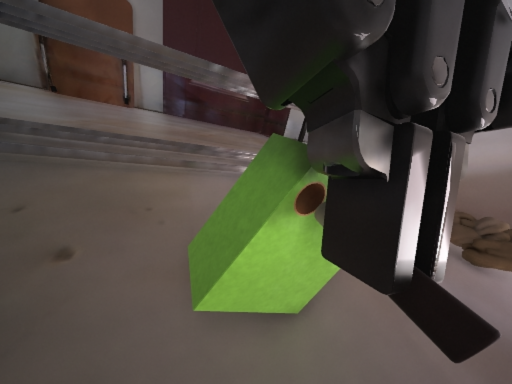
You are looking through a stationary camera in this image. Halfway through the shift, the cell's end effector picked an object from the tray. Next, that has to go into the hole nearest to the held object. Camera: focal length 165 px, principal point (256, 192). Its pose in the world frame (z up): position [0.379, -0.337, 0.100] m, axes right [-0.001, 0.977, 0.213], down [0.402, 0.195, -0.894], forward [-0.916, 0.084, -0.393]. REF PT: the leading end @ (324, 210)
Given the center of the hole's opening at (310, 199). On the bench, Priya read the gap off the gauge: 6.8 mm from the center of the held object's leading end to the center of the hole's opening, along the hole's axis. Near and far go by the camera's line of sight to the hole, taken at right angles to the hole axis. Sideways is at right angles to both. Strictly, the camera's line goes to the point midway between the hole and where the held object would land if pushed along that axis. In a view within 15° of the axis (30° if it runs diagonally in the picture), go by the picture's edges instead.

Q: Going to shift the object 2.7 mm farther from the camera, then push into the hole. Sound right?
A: Not yet. That move goes the wrong way. Swing the object's back end 5.2 deg up in the image and 5.1 deg farther from the camera, pivoting on its leading end. Shift the object 2.7 mm closer to the camera. Then slide it straight in.
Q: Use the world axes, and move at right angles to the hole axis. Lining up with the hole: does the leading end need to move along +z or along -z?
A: +z
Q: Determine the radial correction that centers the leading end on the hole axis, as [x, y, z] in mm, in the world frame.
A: [0.9, -2.1, 1.4]
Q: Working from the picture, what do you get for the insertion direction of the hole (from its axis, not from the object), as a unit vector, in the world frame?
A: [-0.92, -0.40, 0.00]
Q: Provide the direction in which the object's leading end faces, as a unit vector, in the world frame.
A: [-0.96, -0.29, 0.04]
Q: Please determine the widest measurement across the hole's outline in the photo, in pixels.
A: 36 px
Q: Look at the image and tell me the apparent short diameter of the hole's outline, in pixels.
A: 23 px
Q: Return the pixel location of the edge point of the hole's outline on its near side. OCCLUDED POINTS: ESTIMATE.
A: (300, 192)
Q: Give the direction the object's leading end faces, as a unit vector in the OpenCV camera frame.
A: [-0.27, -0.48, 0.84]
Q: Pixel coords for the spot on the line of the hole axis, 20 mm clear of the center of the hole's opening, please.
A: (349, 228)
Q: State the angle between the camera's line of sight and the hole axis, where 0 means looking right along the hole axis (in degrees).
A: 51.4 deg
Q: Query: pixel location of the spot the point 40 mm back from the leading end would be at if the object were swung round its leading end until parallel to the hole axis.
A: (461, 312)
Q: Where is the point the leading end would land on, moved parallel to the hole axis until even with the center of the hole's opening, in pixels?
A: (313, 202)
